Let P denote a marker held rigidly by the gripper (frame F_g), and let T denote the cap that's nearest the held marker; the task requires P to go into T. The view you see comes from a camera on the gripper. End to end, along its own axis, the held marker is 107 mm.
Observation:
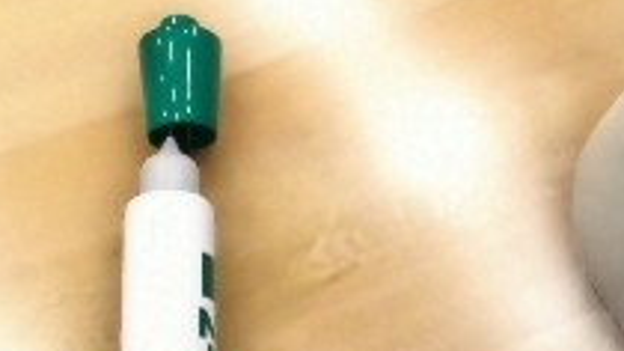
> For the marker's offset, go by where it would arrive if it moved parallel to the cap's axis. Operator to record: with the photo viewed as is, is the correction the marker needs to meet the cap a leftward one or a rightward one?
Rightward
